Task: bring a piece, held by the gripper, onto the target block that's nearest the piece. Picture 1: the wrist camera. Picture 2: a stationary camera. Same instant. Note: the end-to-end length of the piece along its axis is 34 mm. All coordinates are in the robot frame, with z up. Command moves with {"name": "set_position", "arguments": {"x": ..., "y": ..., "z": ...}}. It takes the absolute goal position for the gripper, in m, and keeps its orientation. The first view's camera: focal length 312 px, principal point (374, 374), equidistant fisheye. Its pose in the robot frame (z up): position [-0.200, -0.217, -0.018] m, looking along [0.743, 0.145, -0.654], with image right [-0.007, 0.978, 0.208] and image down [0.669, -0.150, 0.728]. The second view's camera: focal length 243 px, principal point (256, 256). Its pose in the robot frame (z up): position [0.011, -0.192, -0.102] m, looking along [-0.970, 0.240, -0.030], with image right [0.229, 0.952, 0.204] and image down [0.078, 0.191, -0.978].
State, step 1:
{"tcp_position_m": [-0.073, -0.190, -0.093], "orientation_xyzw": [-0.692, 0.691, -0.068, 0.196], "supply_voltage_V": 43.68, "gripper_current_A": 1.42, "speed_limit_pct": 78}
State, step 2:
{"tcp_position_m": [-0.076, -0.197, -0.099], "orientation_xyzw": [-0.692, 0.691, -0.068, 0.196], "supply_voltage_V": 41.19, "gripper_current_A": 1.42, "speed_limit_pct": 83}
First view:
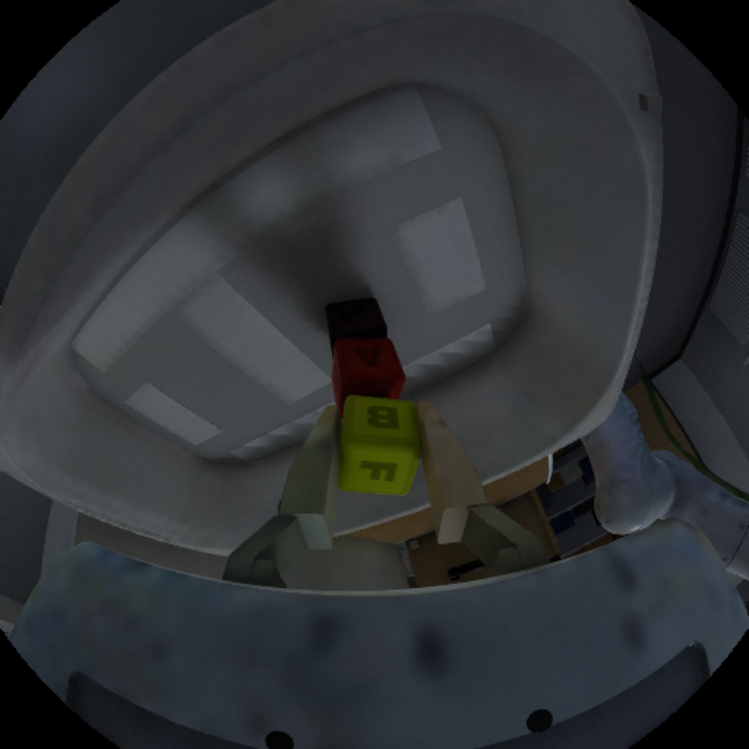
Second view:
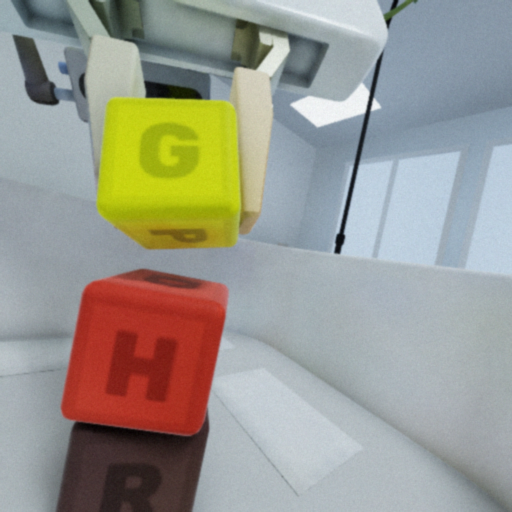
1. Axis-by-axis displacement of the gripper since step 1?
[-0.003, -0.007, -0.006]
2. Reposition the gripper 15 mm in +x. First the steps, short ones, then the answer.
Now at [-0.076, -0.197, -0.099]
Move by [0.015, 0.000, 0.000]
x: -0.076 + 0.015 = -0.061
y: -0.197 + 0.000 = -0.197
z: -0.099 + 0.000 = -0.099
So: {"name": "set_position", "arguments": {"x": -0.061, "y": -0.197, "z": -0.099}}
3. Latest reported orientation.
[-0.692, 0.691, -0.068, 0.196]
